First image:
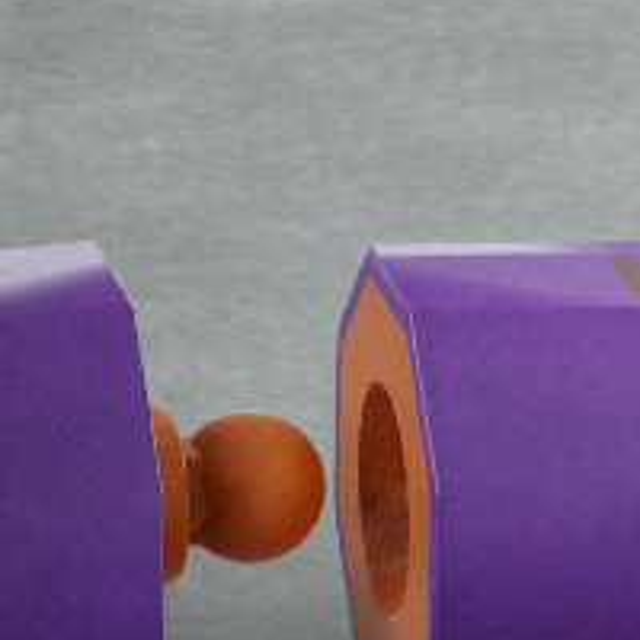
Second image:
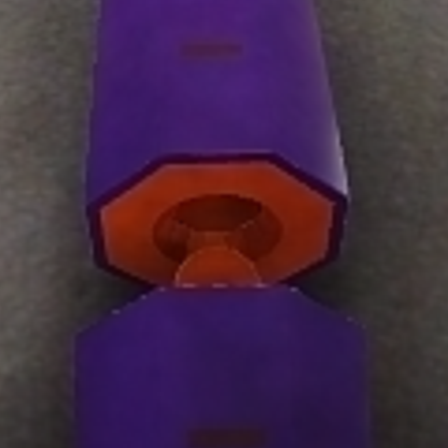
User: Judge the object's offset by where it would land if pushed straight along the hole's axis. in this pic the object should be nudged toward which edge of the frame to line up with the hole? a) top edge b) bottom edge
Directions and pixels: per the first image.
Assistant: b
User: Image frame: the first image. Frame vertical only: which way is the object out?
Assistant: Toward the top
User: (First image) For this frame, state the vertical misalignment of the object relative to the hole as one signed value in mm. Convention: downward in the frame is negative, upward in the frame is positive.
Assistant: +1.6 mm
